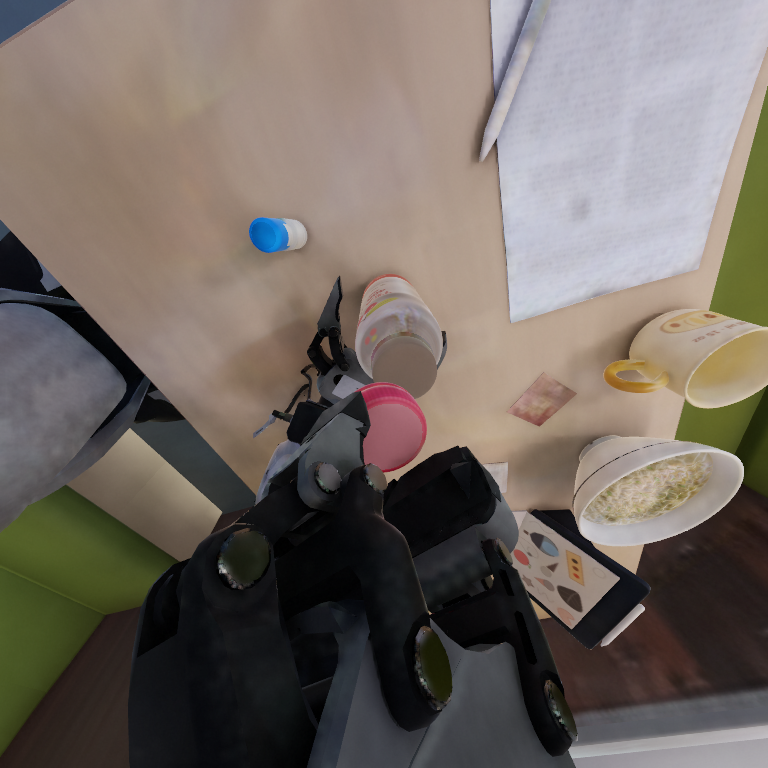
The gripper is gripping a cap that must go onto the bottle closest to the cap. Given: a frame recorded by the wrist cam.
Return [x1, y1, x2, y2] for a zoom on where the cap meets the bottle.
[290, 310, 510, 530]
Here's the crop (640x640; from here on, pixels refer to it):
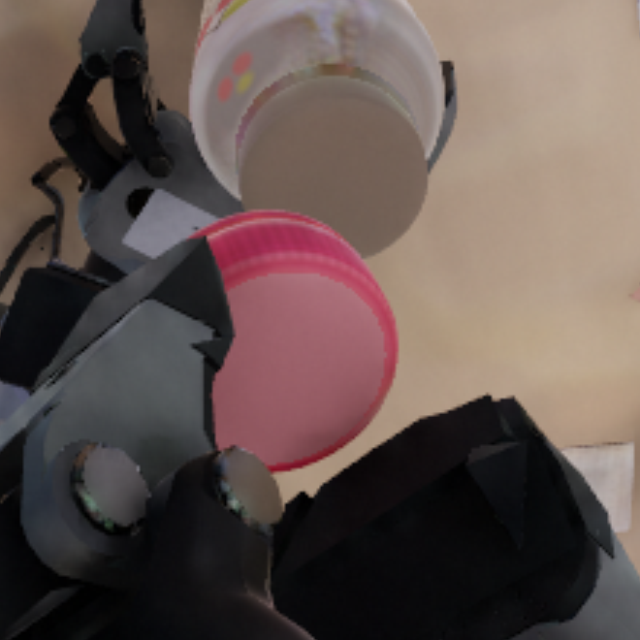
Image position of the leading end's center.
(259, 320)
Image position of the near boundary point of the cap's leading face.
(240, 211)
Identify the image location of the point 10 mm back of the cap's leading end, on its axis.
(271, 348)
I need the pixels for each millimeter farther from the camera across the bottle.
4.5
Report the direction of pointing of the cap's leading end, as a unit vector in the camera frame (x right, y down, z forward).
[-0.22, -0.33, 0.92]
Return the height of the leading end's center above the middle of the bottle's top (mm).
26
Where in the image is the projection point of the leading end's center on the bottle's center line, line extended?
(349, 260)
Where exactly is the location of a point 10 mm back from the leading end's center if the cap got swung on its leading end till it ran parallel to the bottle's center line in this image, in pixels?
(260, 358)
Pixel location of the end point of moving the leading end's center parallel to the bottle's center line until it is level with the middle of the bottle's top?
(257, 241)
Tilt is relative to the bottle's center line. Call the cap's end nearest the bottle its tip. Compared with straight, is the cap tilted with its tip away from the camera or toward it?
It's tilted with its tip away from the camera.
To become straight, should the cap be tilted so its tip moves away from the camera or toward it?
It should be tilted so its tip moves toward the camera.
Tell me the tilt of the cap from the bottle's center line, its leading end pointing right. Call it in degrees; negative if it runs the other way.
-11.9
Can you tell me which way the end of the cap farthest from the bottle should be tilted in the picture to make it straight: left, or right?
Left
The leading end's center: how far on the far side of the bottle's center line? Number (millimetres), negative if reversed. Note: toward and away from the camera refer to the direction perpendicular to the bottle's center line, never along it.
11
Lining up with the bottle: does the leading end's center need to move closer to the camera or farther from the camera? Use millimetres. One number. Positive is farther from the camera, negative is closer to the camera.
-11
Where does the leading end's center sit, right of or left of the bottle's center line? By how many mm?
17 mm left
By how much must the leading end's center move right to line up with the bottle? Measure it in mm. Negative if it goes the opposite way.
17
